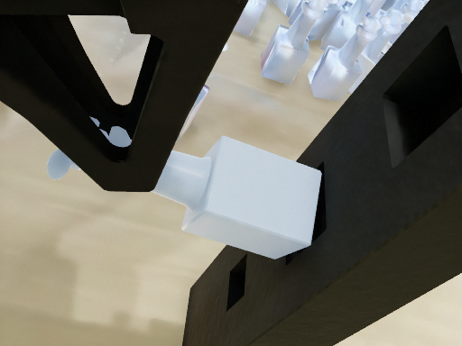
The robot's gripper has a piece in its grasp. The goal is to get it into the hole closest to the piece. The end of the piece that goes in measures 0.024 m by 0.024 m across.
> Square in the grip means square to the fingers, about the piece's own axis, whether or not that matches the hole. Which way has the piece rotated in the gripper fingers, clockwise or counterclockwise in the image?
Clockwise
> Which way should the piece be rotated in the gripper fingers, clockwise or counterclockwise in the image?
Counterclockwise
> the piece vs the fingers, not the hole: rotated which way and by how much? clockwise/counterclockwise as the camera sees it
clockwise, 23°
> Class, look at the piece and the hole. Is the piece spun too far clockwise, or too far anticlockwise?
clockwise
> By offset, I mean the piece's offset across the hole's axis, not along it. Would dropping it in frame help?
No
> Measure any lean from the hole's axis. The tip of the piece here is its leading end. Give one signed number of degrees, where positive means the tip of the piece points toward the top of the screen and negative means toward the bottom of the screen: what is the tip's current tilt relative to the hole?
-2
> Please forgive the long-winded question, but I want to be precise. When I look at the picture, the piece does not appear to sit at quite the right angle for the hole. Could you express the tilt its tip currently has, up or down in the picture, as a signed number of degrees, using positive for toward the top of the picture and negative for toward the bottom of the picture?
-2°
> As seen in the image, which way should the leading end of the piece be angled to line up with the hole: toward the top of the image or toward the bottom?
top
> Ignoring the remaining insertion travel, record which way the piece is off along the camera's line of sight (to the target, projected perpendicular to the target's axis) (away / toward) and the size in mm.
Away, 2 mm
